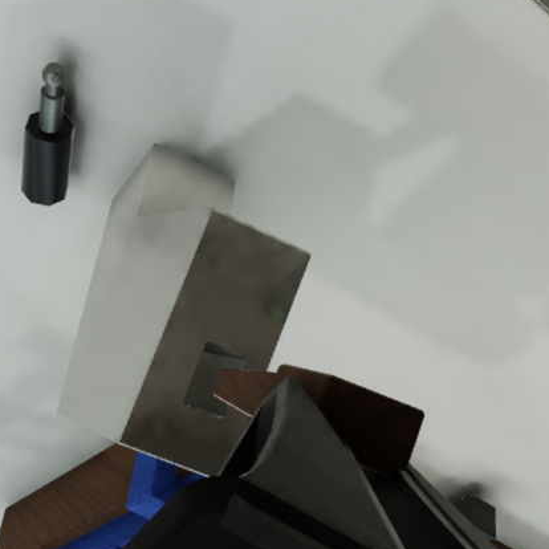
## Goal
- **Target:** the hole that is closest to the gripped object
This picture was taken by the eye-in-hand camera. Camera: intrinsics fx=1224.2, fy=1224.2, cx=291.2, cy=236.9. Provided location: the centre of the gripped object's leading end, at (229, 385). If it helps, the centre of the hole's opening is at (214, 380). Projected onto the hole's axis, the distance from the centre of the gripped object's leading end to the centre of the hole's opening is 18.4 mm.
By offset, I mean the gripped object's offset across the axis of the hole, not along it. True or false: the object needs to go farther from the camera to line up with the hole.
True
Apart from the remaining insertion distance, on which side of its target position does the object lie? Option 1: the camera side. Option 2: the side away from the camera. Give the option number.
1
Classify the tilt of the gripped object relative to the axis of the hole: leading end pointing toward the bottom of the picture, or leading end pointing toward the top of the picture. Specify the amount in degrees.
up, 1°
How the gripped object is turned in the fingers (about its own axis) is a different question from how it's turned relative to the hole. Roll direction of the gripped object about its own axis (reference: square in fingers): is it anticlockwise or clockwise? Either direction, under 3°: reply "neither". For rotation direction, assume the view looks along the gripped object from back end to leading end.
anticlockwise
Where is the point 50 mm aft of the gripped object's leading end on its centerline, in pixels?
(339, 419)
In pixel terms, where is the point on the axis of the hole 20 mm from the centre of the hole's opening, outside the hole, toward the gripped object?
(248, 389)
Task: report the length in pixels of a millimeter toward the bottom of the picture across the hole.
4.8
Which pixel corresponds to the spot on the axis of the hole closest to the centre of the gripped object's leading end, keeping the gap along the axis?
(246, 388)
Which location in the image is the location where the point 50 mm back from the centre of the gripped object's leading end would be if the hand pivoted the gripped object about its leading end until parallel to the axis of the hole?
(338, 413)
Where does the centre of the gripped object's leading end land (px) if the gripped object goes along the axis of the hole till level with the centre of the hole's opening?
(199, 378)
